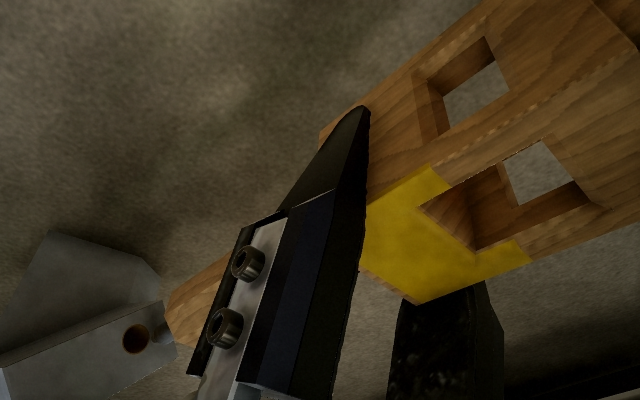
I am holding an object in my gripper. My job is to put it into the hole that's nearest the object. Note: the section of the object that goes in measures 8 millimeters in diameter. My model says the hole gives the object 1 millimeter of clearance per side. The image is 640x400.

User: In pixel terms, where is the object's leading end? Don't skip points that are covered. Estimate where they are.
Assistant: (156, 338)
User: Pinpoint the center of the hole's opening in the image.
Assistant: (136, 339)
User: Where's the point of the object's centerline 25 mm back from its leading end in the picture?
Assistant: (188, 319)
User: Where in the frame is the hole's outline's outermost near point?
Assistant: (123, 339)
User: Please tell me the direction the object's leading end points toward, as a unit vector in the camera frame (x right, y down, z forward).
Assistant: [-0.69, 0.46, 0.56]
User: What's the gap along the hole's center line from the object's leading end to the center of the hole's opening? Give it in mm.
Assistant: 2.4 mm
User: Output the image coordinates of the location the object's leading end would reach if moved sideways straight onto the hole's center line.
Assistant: (139, 339)
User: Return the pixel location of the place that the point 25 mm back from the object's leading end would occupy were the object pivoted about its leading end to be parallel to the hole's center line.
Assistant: (195, 337)
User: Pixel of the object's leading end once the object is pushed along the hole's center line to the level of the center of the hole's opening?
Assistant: (152, 338)
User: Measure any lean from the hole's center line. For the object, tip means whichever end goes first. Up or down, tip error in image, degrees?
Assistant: Down 14°
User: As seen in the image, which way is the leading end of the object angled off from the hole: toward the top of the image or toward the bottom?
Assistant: bottom
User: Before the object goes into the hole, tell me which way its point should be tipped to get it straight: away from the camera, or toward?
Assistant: Toward
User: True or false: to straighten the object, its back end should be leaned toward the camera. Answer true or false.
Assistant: false
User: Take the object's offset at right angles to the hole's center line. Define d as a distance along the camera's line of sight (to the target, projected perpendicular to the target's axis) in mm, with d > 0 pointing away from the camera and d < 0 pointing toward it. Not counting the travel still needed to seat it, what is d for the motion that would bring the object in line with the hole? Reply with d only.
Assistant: -7.0
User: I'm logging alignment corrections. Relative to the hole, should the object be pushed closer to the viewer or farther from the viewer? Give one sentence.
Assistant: It should be pushed closer to the viewer.
